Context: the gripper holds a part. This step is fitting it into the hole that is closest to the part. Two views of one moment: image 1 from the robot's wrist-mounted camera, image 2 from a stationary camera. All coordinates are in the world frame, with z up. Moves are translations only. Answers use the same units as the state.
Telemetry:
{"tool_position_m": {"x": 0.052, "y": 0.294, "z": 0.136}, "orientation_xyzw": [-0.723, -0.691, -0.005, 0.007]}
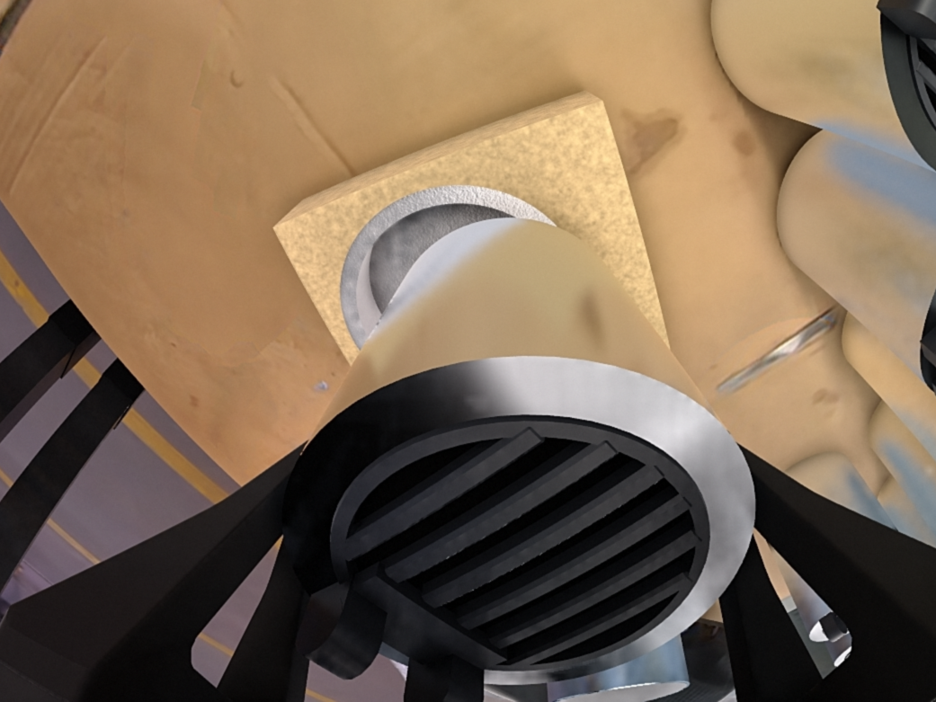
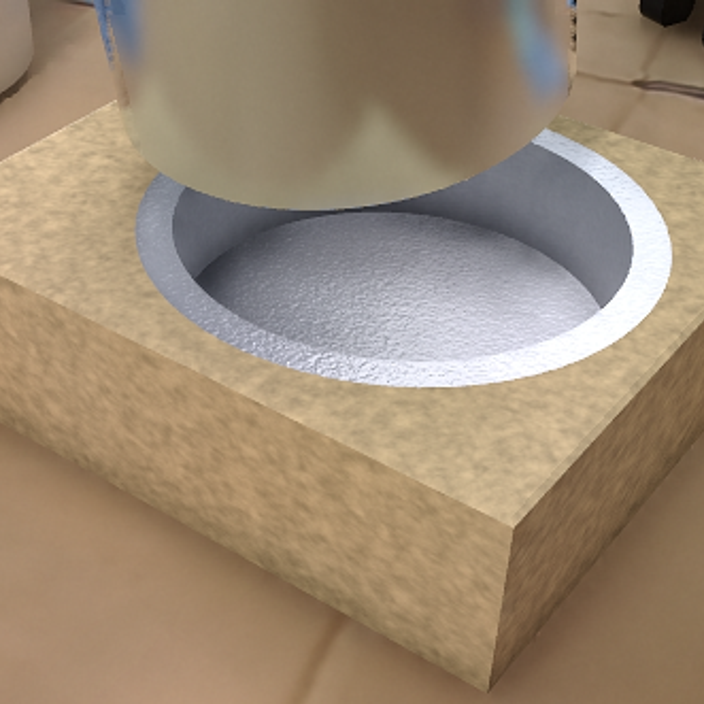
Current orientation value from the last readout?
[-0.723, -0.691, -0.005, 0.007]
